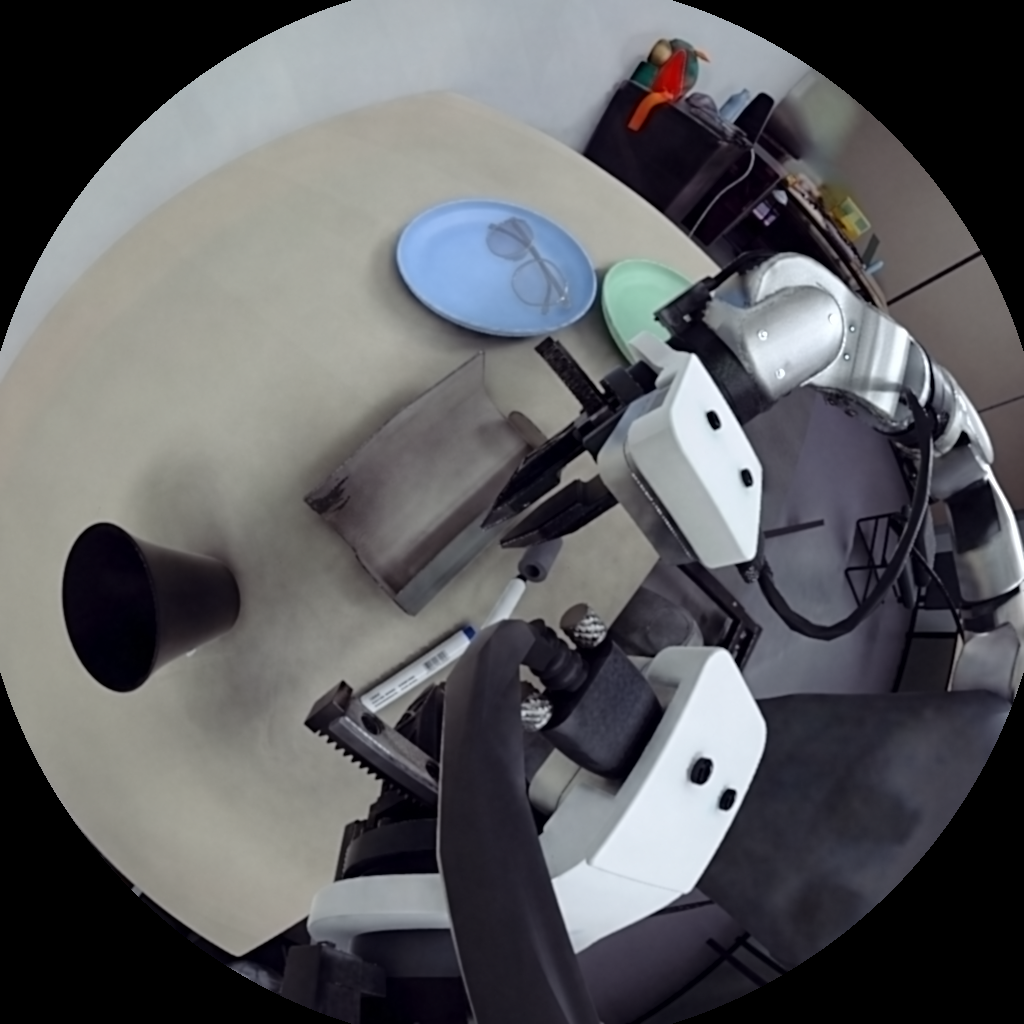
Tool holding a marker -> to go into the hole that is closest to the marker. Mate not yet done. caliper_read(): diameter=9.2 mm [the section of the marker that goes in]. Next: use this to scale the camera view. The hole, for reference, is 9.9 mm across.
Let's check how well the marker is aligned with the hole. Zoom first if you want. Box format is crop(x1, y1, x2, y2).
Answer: crop(460, 530, 560, 630)
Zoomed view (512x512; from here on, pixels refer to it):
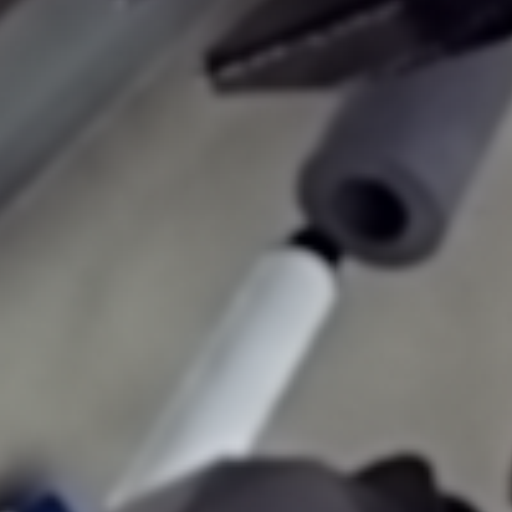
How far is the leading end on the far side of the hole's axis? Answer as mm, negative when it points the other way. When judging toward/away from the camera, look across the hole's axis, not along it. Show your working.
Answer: Leading end at (315, 248), hole at (369, 210)
Gap along the axis ≈ 5.9 mm
Pushed straight in, it lands at (334, 216)
Its miss has a component of 22.5 px farther from the camera
Scale that way ≈ 5.77 px/mm
Offset = 22.5 / 5.77 = 3.9 mm
Answer: 3.9
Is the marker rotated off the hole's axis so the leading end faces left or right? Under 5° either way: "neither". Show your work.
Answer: Leading end at (315, 248)
30 mm back along its center line: (207, 428)
If it were straight, that would be at (208, 429)
The difference has a component of 0.8 px left
At about 9.43 px/mm, that's 0.8 / 9.43 = 0.1 mm
Its back end leans asin(0.1 / 30) = 0° that way
Answer: neither
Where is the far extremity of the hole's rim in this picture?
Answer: (354, 234)
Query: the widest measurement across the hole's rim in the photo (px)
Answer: 84 px
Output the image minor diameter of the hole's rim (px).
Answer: 57 px
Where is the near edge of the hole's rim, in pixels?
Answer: (383, 184)
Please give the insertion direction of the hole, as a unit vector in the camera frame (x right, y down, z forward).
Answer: [0.40, -0.52, 0.76]
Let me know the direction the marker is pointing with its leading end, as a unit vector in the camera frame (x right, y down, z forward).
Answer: [0.40, -0.52, 0.76]
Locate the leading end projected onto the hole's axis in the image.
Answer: (350, 242)
